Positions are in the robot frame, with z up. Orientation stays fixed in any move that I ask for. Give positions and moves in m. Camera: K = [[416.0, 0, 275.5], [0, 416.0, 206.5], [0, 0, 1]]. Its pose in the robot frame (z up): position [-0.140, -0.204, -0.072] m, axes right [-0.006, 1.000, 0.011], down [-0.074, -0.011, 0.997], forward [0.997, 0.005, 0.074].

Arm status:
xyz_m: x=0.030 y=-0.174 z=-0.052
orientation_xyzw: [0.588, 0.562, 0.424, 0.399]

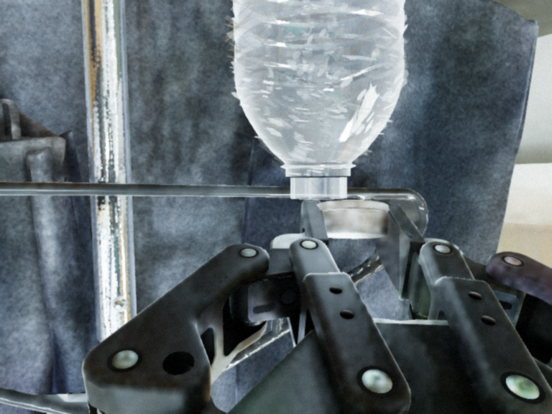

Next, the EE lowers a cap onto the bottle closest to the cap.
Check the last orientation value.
[0.588, 0.562, 0.424, 0.399]
